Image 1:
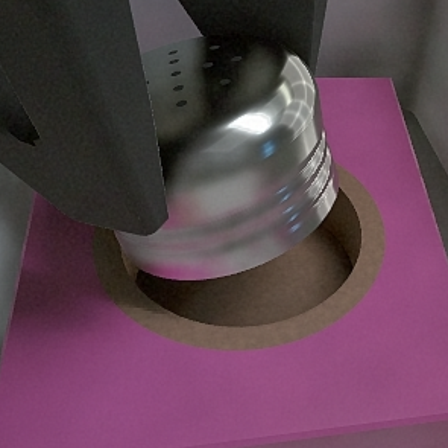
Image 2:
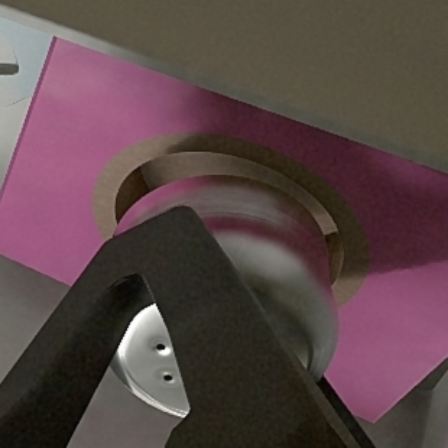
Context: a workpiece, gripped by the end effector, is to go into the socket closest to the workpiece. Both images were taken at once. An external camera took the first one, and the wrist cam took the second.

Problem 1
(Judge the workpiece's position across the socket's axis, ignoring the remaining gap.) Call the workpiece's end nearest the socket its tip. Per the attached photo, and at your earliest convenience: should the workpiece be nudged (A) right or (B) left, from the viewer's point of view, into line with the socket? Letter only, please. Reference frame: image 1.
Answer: A
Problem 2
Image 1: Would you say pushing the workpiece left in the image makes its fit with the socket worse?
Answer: Yes
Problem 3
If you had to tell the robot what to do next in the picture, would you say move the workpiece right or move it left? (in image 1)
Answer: I'd say move it right.
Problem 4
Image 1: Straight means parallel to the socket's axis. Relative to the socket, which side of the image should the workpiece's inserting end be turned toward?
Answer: Left
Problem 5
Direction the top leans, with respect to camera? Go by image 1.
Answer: Away from the camera.
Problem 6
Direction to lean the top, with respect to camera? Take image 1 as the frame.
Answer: Toward the camera.
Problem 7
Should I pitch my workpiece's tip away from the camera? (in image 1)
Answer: Yes.
